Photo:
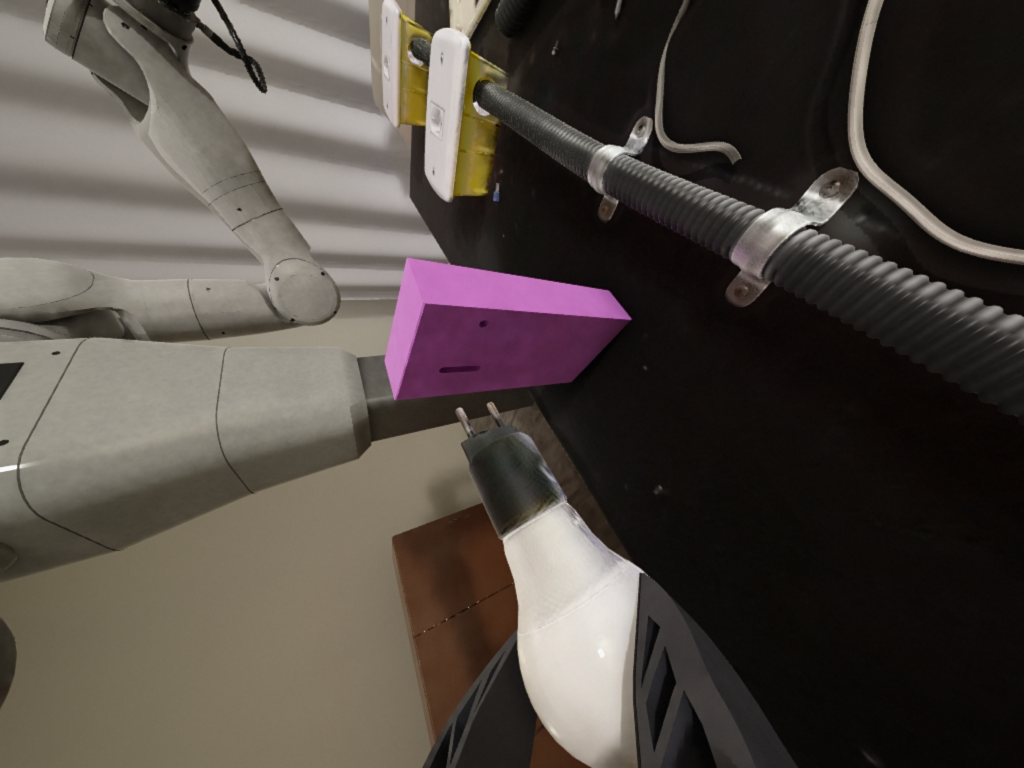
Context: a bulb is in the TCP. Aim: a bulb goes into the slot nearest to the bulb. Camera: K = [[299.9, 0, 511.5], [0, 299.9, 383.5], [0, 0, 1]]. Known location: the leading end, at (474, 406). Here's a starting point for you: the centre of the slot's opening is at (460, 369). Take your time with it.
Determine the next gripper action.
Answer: Swing the bulb's rear end 5° left, pivoting on its leading end. Move the bulb 7.2 mm towards the camera. Then guide it straight in.

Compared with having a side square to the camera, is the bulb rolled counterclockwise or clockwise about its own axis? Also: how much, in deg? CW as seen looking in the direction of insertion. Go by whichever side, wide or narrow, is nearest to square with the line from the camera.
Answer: 35° clockwise
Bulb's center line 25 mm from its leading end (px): (495, 446)
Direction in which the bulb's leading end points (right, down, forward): [-0.47, -0.76, 0.45]
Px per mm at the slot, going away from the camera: 1.0
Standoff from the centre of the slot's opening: 19.8 mm
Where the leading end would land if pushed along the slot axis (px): (462, 376)
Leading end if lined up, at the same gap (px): (472, 400)
